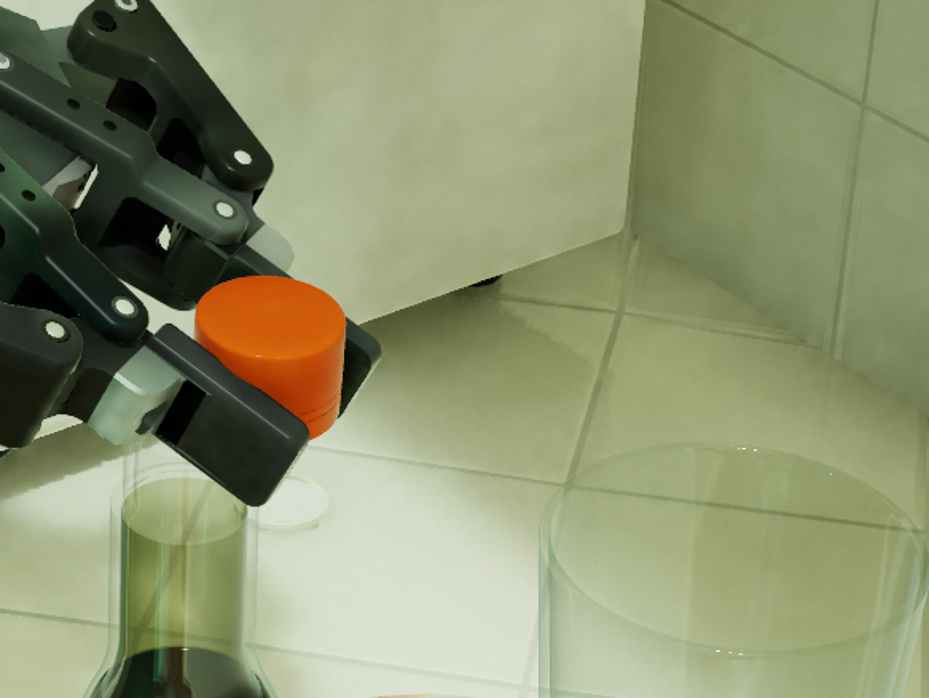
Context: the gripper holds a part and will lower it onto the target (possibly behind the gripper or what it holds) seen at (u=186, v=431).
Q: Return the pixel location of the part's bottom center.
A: [263, 404]
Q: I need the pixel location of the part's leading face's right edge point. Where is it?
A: [339, 408]
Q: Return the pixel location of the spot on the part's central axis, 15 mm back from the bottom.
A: [268, 345]
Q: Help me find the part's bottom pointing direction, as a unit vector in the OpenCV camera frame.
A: [-0.08, 0.84, 0.53]
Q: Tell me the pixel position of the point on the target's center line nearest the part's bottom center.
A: [186, 406]
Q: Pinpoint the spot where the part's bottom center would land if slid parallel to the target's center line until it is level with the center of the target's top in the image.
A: [263, 429]
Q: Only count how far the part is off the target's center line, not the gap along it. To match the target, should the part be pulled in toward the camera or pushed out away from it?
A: Pulled in
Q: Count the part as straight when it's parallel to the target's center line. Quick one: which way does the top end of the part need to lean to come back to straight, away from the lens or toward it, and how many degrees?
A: Away from the lens, 4°
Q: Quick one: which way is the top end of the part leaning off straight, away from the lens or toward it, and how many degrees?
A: Toward the lens, 4°
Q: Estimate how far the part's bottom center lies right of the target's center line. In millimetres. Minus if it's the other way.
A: 16.1
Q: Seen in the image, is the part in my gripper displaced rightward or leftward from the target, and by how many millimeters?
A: Rightward, 16.1 mm
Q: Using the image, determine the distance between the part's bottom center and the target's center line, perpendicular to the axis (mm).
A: 16.2
